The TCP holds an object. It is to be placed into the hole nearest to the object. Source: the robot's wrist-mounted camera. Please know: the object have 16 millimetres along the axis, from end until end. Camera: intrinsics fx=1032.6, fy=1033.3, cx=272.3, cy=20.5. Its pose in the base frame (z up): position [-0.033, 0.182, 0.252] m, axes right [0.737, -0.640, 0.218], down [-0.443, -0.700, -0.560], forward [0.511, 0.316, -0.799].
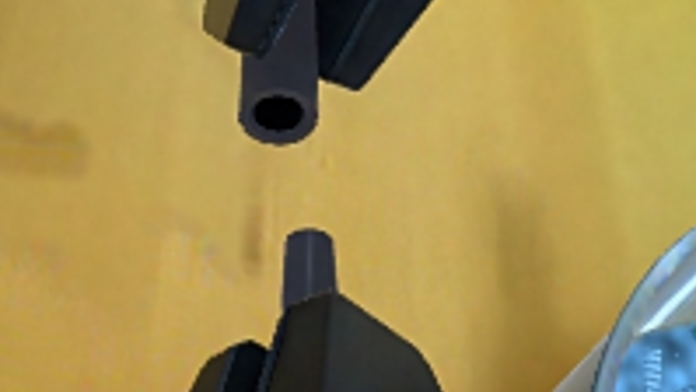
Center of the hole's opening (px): (278, 117)
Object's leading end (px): (309, 242)
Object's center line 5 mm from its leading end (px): (309, 289)
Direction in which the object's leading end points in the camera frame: [0.01, -0.70, 0.72]
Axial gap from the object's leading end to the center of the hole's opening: 16.4 mm
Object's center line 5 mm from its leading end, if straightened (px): (308, 286)
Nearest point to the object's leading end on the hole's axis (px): (272, 241)
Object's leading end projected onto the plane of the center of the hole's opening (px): (310, 117)
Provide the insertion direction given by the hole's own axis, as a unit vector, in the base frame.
[0.70, 0.66, -0.25]
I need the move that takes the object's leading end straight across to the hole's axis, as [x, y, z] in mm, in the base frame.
[-2.4, 2.2, -0.9]
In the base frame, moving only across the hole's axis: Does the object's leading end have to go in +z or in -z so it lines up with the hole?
-z
